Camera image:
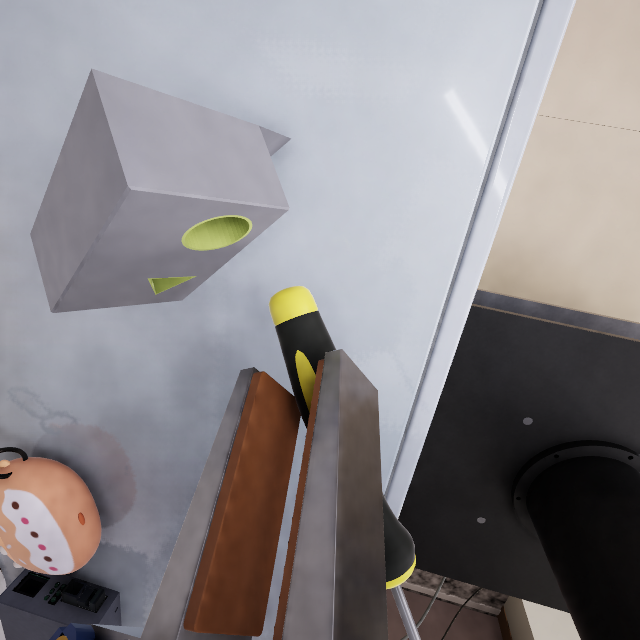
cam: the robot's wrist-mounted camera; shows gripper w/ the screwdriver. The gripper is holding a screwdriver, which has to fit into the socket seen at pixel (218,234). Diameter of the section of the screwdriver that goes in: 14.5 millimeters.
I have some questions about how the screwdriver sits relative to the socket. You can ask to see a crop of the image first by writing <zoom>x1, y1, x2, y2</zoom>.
<zoom>120, 160, 390, 430</zoom>
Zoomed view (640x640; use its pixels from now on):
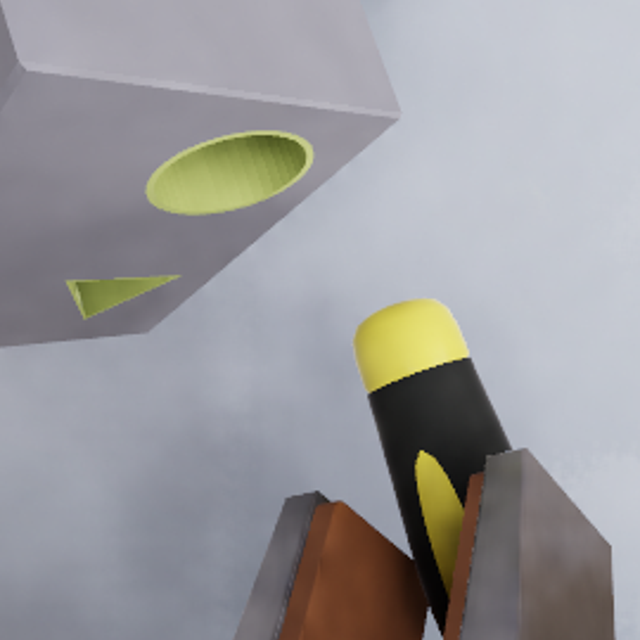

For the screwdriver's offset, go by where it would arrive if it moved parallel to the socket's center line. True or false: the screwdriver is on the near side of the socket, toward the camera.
False

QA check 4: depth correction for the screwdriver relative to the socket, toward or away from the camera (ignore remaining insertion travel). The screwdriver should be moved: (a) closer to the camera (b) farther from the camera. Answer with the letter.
a

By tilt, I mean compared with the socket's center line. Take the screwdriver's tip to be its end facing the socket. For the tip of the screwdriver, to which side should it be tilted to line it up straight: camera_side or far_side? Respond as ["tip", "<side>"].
["tip", "far_side"]

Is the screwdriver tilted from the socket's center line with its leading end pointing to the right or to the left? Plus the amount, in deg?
Left, 1°

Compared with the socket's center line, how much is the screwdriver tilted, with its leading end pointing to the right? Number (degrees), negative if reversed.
-1

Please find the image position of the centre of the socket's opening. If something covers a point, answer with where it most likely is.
[232, 175]

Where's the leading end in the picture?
[393, 306]

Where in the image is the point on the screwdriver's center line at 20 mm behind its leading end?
[449, 459]

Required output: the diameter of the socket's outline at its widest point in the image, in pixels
157 px

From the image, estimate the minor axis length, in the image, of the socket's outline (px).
67 px

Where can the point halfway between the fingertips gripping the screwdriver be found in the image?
[444, 547]

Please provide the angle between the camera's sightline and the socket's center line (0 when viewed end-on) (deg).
65°

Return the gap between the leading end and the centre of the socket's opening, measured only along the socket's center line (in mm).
18 mm

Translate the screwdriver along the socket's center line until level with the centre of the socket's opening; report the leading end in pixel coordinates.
[346, 175]
